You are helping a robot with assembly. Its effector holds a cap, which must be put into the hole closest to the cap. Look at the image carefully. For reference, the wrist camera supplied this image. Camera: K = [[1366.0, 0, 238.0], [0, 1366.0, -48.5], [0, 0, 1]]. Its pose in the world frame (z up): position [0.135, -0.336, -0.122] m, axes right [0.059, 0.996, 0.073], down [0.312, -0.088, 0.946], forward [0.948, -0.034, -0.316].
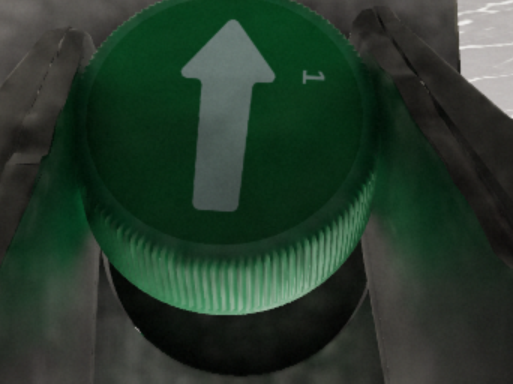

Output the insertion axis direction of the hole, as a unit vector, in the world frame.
[1.00, -0.06, 0.00]

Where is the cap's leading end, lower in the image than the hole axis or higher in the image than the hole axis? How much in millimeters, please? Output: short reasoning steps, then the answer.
Leading end at [228, 171], hole at [240, 230]
Gap along the axis ≈ 22.9 mm
Pushed straight in, it lands at [229, 204]
Its miss has a component of 26.3 px toward the top of the picture
Scale that way ≈ 8.66 px/mm
Offset = 26.3 / 8.66 = 3.0 mm
Answer: higher, 3.0 mm

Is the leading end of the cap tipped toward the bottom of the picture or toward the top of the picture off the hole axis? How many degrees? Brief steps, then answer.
Leading end at [228, 171]
10 mm back along its center line: [225, 127]
If it were straight, that would be at [228, 154]
The difference has a component of 27.6 px toward the top of the picture
At about 10.49 px/mm, that's 27.6 / 10.49 = 2.6 mm
Its rear end leans asin(2.6 / 10) = 15° that way, so its leading end points toward the bottom of the picture
Answer: down, 15°

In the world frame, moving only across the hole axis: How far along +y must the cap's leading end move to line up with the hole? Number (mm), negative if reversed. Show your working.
Move right ≈ 1.3 mm, along [0.06, 1.00, 0.07]
Move toward the bottom of the picture ≈ 3.0 mm, along [0.00, -0.07, 1.00]
y: 1.3 × 1.0 + 3.0 × -0.07 = 1.1 mm
Answer: 1.1

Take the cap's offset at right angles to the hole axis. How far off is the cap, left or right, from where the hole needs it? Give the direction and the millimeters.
1.3 mm left

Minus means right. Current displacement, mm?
1.3 mm

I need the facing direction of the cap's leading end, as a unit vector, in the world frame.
[0.96, -0.05, 0.26]

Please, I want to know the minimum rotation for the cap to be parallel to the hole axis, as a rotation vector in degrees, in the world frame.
[1, 15, -1]

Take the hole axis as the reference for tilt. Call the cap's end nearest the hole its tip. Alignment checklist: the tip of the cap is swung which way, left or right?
right

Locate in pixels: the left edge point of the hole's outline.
[101, 230]

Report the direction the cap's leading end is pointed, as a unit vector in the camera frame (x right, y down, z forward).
[0.02, 0.56, 0.83]

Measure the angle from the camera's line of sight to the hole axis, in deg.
7°

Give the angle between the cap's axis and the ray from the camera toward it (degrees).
25°
